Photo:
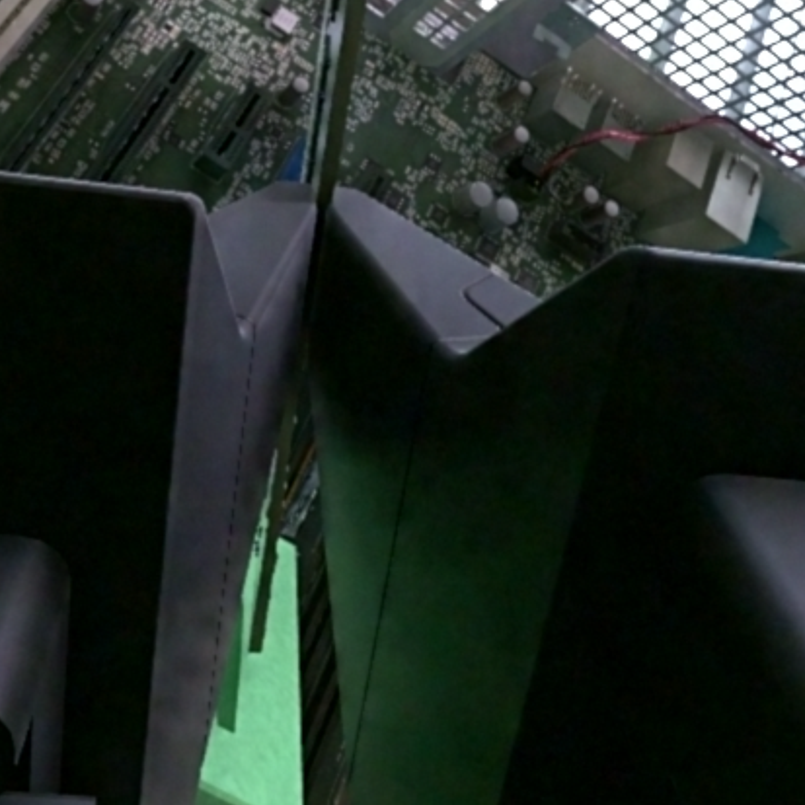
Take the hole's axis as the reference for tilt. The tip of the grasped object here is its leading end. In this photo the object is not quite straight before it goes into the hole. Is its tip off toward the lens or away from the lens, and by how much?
Away from the lens, 26°
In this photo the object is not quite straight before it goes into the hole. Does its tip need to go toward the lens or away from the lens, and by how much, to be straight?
Toward the lens, 26°
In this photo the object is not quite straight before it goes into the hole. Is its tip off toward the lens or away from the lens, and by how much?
Away from the lens, 26°
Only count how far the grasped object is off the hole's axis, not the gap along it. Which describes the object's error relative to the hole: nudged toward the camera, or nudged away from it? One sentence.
It's nudged away from the camera.
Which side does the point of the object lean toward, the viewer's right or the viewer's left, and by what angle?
The viewer's right, 18°
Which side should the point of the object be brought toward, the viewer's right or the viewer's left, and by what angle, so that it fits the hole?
The viewer's left, 18°
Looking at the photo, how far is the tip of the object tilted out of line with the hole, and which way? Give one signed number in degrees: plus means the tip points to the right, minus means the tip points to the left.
18°
